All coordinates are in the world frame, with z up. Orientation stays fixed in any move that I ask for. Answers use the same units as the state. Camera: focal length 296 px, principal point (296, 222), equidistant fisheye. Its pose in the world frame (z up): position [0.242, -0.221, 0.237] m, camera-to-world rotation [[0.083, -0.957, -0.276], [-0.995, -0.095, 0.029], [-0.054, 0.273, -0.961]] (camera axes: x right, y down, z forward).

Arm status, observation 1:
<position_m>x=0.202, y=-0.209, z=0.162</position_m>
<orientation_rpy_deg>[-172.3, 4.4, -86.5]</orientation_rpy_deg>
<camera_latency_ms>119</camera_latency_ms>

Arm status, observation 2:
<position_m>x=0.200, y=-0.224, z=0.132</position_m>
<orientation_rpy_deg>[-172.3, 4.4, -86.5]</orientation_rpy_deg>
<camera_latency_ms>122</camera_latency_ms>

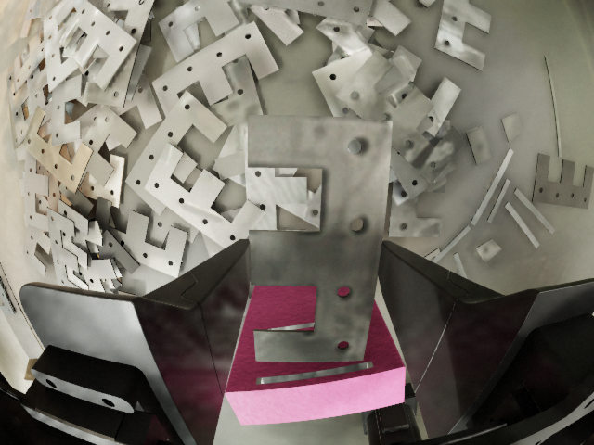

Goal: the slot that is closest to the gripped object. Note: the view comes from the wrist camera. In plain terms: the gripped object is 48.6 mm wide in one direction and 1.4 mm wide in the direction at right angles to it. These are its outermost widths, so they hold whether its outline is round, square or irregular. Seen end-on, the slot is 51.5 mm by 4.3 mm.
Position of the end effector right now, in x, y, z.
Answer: x=0.200, y=-0.224, z=0.132

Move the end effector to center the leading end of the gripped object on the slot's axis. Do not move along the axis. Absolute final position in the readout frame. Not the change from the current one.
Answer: x=0.200, y=-0.224, z=0.130

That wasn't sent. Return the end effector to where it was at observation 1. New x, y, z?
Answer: x=0.202, y=-0.209, z=0.162

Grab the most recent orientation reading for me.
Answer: [-172.3, 4.4, -86.5]
